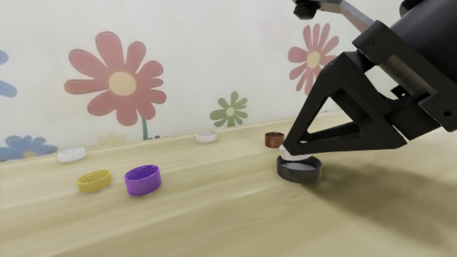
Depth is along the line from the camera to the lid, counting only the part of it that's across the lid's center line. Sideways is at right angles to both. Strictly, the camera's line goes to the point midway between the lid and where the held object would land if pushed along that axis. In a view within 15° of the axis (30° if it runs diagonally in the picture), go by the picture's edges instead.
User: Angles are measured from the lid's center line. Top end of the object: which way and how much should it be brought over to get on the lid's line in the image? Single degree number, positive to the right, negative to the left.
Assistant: 11°

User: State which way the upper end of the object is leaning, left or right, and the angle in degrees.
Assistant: Left, 11 degrees

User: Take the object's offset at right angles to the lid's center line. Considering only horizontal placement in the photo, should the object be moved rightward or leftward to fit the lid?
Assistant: It should be moved rightward.
